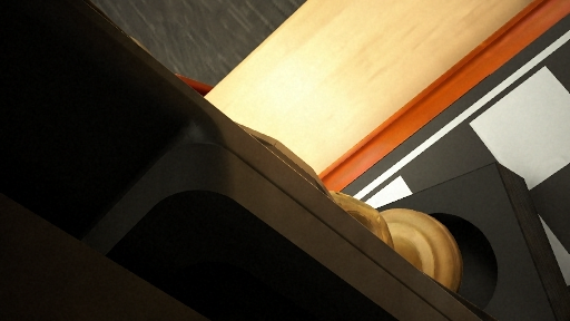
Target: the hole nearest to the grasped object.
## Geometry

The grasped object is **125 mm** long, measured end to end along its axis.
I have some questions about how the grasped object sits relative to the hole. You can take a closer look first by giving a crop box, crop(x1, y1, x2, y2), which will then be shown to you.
crop(300, 71, 550, 321)
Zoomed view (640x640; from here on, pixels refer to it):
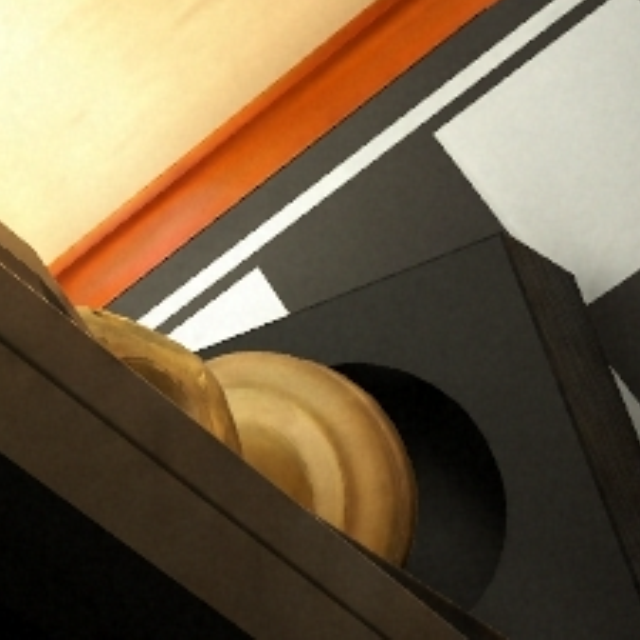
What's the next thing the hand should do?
Tilt the grasped object's tail end 3° down in the image, pivoting on its leading end. Then push it straight in.
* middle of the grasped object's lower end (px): [274, 503]
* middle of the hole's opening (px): [359, 506]
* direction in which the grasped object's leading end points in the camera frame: [0.53, 0.21, 0.82]
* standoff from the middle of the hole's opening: 33.1 mm
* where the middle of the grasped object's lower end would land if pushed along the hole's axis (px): [360, 505]
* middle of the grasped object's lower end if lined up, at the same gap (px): [273, 503]
